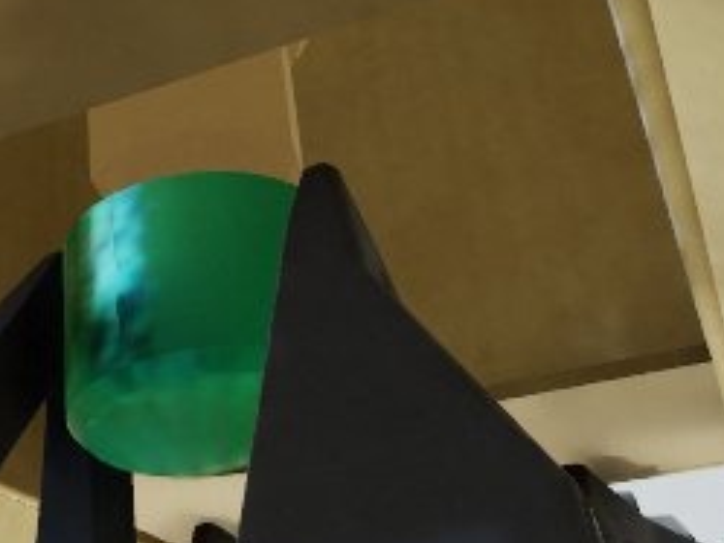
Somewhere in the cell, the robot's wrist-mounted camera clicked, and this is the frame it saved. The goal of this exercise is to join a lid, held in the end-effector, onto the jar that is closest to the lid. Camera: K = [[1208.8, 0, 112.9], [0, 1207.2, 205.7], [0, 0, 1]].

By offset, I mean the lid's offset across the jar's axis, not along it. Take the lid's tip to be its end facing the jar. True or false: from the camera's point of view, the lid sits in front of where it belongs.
True

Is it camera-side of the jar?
Yes.

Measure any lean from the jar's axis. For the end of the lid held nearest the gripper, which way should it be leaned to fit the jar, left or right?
left

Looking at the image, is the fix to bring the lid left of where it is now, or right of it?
The fix is to bring it right.

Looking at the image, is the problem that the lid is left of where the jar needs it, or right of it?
It's left of it.

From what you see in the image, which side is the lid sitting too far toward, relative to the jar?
The left

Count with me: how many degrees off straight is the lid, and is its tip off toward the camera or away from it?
5.3 degrees, away from the camera.

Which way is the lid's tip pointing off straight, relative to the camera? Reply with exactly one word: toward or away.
away
